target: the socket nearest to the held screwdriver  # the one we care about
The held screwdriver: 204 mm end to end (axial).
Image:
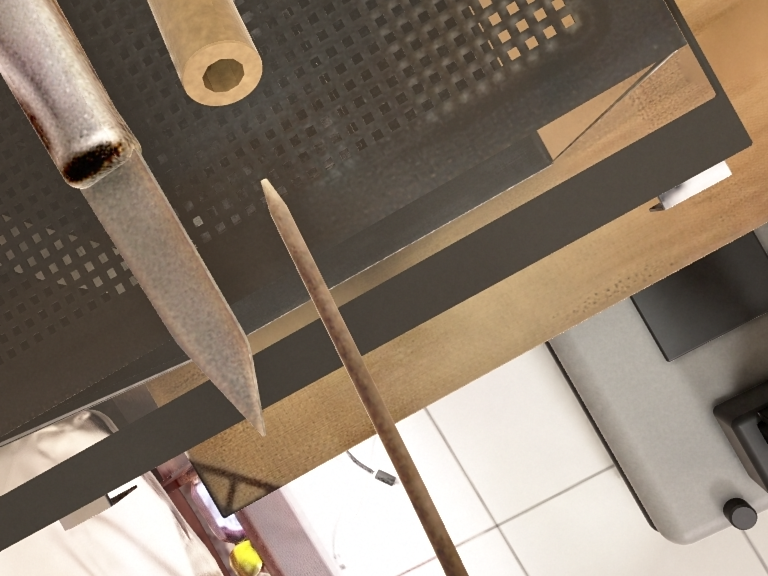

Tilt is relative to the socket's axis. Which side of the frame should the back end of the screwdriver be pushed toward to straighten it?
Left

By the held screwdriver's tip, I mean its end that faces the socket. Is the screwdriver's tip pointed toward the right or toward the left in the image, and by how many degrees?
Toward the left, 2°

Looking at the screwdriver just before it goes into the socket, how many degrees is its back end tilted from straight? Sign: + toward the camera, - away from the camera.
-9°

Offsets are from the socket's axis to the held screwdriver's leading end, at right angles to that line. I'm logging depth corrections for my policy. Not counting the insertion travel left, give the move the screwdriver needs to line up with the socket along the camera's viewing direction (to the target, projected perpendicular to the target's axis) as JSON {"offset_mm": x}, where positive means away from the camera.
{"offset_mm": -8}
